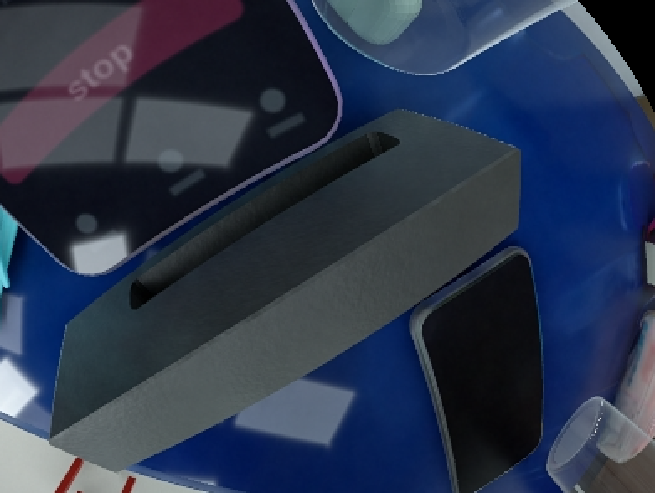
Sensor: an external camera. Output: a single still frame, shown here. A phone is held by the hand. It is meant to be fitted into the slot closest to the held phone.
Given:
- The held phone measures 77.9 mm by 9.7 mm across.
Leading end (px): (207, 203)
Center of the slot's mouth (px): (260, 208)
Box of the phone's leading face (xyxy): [106, 135, 334, 277]
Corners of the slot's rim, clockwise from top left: (129, 283), (373, 129), (405, 140), (129, 314)
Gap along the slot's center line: 9 mm
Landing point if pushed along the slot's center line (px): (226, 229)
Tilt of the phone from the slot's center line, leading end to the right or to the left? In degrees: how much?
0.6 deg right
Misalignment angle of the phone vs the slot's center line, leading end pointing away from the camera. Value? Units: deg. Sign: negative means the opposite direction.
-0.7
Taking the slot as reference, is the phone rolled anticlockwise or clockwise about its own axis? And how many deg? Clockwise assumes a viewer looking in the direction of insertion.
7.8 deg clockwise
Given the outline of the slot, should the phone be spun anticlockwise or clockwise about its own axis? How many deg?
7.8 deg anticlockwise
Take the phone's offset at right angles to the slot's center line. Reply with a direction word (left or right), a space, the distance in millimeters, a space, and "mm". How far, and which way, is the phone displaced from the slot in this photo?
left 10 mm
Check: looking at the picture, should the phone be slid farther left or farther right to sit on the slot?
Farther right
